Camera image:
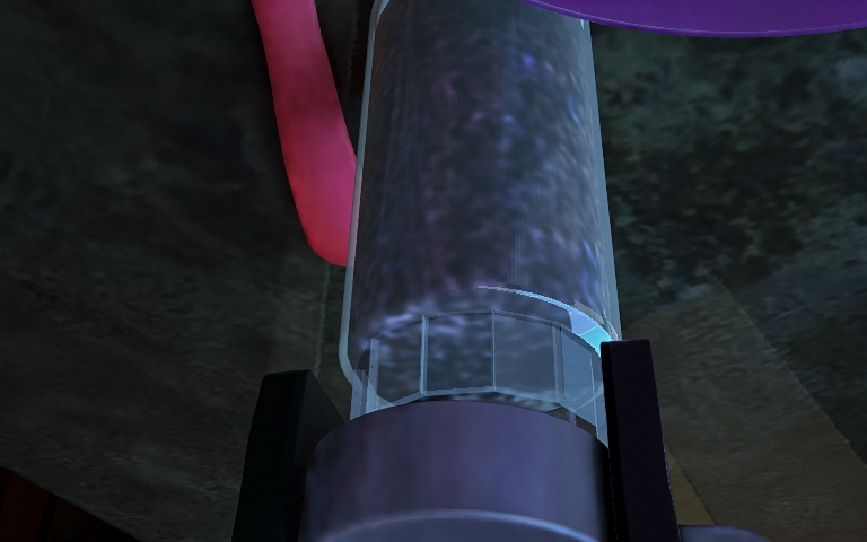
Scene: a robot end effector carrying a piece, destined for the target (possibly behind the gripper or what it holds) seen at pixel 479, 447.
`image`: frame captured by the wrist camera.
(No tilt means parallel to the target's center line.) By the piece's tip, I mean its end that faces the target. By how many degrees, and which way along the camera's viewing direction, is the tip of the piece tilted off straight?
4° away from the camera
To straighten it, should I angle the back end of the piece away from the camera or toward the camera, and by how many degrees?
Away from the camera, 4 degrees
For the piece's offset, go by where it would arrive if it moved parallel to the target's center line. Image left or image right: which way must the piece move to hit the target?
Image right
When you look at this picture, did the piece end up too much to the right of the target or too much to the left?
left
